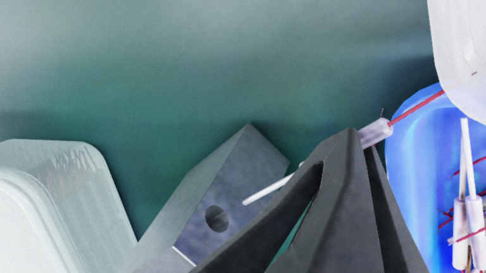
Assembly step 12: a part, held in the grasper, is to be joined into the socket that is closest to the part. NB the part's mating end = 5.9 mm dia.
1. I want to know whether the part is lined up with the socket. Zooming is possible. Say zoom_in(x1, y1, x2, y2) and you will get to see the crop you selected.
zoom_in(190, 140, 320, 270)
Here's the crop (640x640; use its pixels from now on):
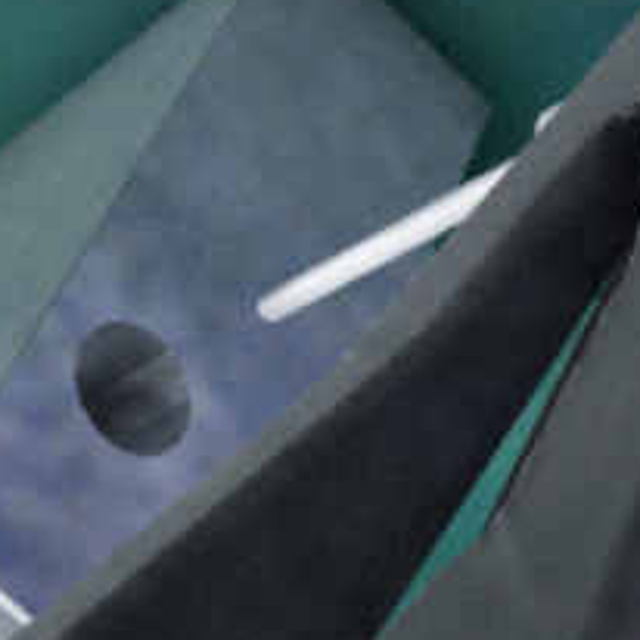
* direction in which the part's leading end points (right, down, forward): [-0.59, 0.43, 0.69]

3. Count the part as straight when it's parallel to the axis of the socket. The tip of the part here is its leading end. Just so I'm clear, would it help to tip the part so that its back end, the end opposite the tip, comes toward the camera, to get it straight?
No

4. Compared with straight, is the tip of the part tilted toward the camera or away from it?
The tip is tilted 5° away from the camera.
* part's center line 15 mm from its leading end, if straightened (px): (382, 236)
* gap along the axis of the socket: 8.5 mm
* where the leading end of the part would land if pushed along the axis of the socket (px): (205, 348)

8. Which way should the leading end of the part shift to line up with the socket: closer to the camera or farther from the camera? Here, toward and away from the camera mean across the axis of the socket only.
closer

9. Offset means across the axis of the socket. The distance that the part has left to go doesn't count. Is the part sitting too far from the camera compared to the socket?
Yes

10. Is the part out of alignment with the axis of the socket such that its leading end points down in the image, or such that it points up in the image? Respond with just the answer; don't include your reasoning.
up

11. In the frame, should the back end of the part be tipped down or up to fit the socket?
up
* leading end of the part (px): (266, 310)
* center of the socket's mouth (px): (133, 387)
